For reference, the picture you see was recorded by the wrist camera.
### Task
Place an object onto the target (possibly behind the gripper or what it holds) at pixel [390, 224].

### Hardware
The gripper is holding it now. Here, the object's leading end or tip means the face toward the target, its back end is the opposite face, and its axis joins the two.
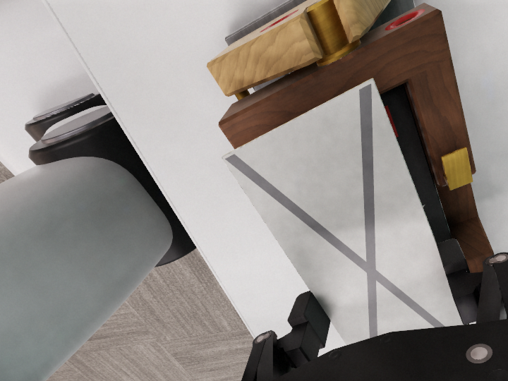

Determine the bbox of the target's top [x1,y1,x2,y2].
[278, 76, 467, 313]
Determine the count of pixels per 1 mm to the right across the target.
1.9
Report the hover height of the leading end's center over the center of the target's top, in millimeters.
43.4 mm
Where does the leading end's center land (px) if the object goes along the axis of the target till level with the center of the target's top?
(365, 211)
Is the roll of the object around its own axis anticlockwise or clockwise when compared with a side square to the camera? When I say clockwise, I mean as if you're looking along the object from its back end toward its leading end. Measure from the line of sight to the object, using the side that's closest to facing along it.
anticlockwise
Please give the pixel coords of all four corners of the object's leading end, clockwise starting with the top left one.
(223, 155), (373, 77), (476, 348), (370, 377)
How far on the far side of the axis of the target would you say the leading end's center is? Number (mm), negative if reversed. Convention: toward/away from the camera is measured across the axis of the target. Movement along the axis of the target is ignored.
-10.7
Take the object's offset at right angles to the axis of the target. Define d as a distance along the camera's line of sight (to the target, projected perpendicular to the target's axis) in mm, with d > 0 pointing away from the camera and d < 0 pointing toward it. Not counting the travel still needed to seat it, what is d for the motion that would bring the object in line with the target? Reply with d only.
10.7
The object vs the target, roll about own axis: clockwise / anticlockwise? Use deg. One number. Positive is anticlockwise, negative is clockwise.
1
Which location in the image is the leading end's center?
(371, 268)
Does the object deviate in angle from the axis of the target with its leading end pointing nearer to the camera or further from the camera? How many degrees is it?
further, 8°
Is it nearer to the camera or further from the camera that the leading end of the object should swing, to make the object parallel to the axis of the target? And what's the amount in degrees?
nearer, 8°
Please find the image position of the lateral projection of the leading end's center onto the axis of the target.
(401, 282)
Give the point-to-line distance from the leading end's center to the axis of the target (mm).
15.8 mm
